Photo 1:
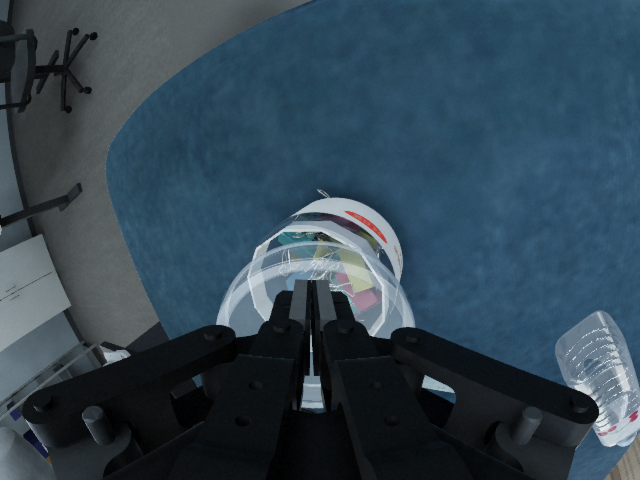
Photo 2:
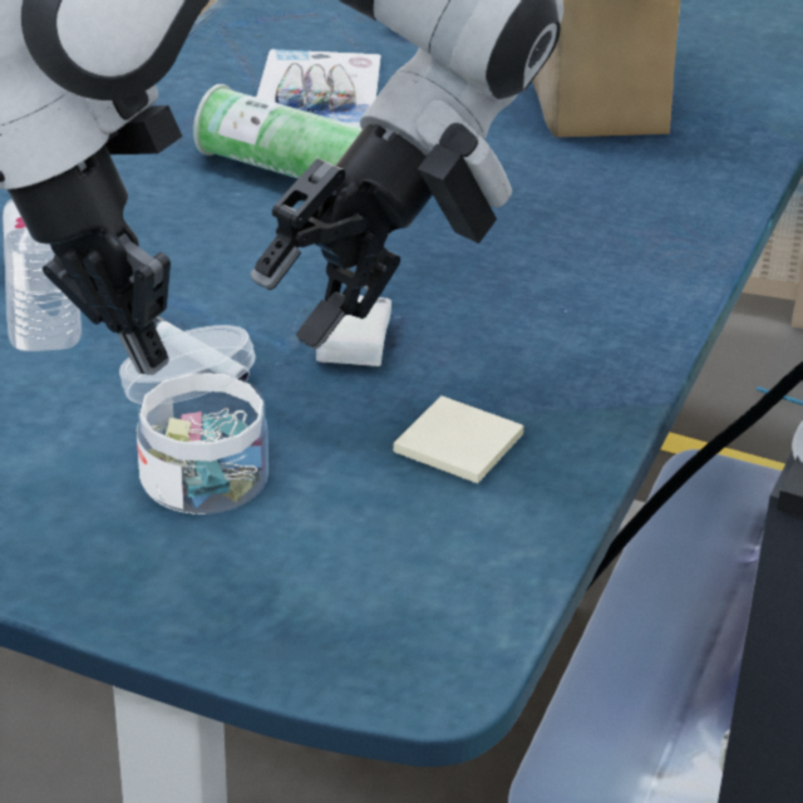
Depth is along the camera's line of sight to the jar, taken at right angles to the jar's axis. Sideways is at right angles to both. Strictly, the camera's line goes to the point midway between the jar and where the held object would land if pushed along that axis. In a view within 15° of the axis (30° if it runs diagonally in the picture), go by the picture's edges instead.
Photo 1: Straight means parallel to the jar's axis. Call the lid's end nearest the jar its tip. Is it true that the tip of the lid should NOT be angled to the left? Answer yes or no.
yes
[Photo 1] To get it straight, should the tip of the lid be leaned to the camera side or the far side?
Lean it 10° to the camera side.
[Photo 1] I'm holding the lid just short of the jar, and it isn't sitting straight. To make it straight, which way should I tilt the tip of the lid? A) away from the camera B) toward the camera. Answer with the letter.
B
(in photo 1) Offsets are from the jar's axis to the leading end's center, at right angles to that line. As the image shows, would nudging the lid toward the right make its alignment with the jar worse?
Yes
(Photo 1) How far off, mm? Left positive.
-11 mm
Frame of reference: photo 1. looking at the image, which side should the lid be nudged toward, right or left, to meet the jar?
left
